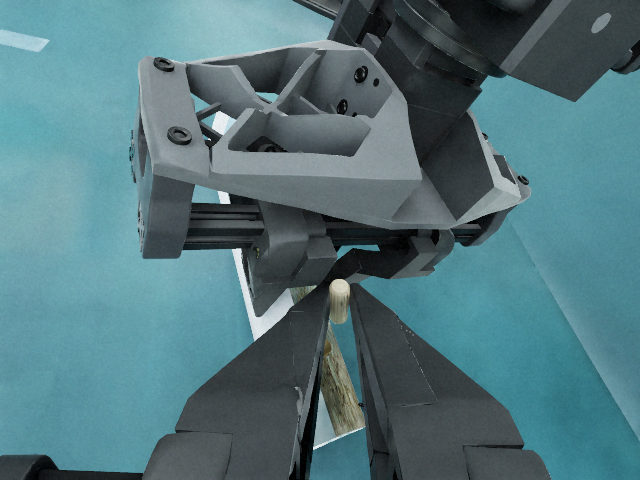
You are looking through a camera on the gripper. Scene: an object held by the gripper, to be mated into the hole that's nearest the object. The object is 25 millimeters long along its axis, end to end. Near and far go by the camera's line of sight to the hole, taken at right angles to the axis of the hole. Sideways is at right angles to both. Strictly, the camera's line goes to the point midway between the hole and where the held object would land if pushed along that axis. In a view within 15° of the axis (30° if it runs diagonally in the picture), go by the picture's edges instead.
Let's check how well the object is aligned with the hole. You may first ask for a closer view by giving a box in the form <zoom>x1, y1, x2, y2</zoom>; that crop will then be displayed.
<zoom>290, 260, 420, 390</zoom>
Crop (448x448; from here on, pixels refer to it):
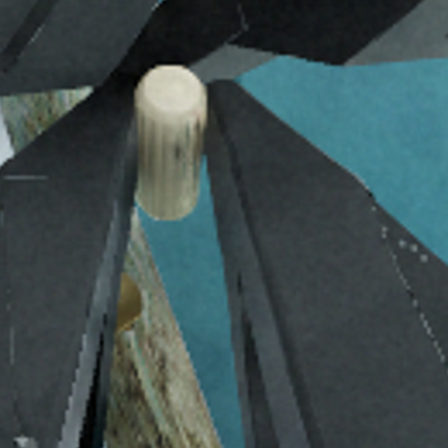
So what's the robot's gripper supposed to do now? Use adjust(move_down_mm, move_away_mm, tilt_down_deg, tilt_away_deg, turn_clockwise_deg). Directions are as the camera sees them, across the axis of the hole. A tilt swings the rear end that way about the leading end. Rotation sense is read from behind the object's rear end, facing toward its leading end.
adjust(5.0, -5.7, 20, 18, 0)
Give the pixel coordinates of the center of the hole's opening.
(115, 299)
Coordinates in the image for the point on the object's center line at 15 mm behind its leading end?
(169, 134)
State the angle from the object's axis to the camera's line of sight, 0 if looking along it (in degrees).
29
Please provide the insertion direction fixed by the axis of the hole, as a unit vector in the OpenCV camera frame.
[-0.43, 0.58, 0.69]
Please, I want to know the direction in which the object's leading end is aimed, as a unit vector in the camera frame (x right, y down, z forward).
[0.02, 0.66, 0.75]
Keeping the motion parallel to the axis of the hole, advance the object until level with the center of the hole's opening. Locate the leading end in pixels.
(117, 245)
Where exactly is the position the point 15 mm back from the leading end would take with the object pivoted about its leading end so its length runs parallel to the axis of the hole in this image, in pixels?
(227, 142)
